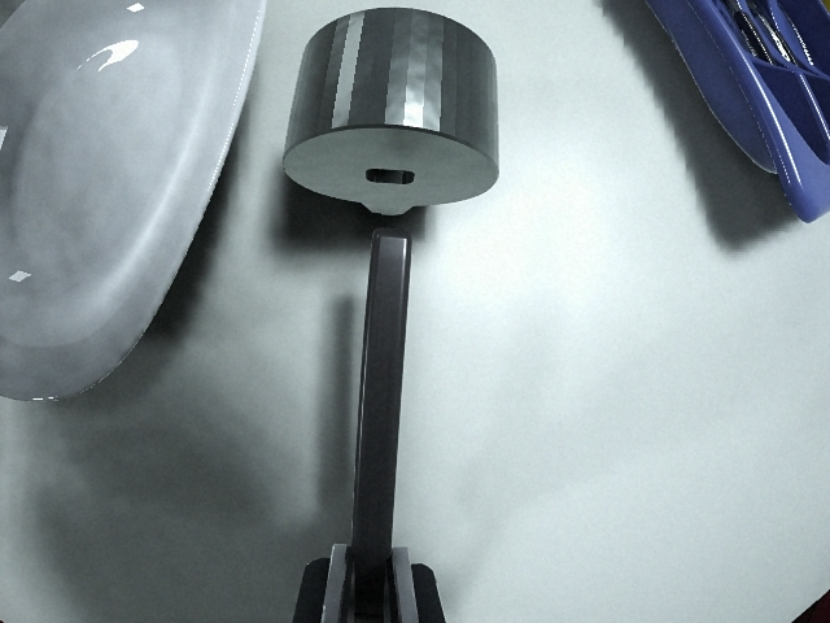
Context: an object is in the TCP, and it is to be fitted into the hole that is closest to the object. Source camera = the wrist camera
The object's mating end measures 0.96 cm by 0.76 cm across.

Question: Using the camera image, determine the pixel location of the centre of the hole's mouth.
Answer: [389, 176]

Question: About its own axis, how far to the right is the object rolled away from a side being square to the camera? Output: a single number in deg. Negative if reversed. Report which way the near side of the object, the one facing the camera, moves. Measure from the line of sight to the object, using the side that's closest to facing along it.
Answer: 0

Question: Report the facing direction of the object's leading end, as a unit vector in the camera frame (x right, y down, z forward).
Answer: [0.09, -0.99, -0.09]

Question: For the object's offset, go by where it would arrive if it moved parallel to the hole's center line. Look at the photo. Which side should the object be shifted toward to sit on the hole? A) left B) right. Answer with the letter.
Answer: A

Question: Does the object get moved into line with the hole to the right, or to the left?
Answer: left

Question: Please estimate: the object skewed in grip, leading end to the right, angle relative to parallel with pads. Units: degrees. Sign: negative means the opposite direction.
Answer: 1

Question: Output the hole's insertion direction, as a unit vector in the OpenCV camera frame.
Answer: [0.05, -1.00, 0.00]

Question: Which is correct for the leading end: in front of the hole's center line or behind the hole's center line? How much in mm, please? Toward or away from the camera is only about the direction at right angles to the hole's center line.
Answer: in front, 1.7 mm

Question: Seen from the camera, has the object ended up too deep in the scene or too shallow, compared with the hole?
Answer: Too shallow

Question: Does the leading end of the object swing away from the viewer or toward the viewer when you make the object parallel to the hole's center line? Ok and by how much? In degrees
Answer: away, 5°

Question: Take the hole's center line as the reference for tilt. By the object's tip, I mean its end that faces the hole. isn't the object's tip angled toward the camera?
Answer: yes

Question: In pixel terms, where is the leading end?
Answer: [393, 228]

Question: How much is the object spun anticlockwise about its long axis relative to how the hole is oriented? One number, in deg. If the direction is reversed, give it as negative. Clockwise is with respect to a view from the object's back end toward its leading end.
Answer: 1

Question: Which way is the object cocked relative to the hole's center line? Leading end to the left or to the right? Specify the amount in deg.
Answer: right, 1°

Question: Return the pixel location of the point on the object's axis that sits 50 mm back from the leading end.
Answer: [377, 438]

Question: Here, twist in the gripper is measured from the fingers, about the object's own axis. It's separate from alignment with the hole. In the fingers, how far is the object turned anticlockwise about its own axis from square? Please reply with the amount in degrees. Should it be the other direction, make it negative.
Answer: 3

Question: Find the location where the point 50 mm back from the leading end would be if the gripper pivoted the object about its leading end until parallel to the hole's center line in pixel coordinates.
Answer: [382, 445]

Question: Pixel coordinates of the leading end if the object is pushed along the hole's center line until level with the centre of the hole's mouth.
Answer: [397, 174]
